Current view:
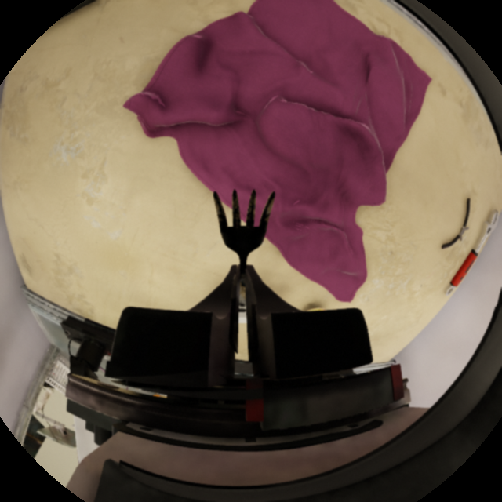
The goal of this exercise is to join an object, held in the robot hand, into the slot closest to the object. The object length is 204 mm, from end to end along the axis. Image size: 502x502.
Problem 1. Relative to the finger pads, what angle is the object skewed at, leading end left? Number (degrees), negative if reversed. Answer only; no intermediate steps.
0
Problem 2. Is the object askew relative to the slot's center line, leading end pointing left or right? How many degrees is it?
0°
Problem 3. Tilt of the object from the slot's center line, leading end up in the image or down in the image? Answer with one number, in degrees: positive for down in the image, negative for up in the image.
-3
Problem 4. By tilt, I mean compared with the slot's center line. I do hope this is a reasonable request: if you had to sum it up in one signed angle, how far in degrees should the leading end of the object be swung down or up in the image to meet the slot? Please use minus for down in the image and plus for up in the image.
-3°
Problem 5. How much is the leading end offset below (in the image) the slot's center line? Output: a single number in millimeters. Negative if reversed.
-4.8
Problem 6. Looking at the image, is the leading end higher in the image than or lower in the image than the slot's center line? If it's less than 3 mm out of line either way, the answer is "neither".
higher
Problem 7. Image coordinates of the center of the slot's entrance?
(241, 310)
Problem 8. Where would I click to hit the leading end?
(242, 306)
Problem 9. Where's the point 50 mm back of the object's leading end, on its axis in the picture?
(242, 296)
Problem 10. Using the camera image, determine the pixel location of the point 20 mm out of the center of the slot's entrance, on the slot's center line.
(241, 306)
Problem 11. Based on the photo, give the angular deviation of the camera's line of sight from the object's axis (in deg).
12°
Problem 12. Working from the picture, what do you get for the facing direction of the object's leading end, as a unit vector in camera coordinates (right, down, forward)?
[-0.04, 0.46, 0.89]
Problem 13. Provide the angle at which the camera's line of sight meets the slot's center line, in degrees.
14°
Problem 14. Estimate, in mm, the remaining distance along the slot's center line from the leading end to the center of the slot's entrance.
Unclear from nearly end-on: roughly 0 to 21 mm. A side view would help.
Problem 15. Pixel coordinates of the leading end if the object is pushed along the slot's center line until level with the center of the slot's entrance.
(242, 306)
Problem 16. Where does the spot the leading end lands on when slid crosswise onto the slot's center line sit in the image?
(241, 310)
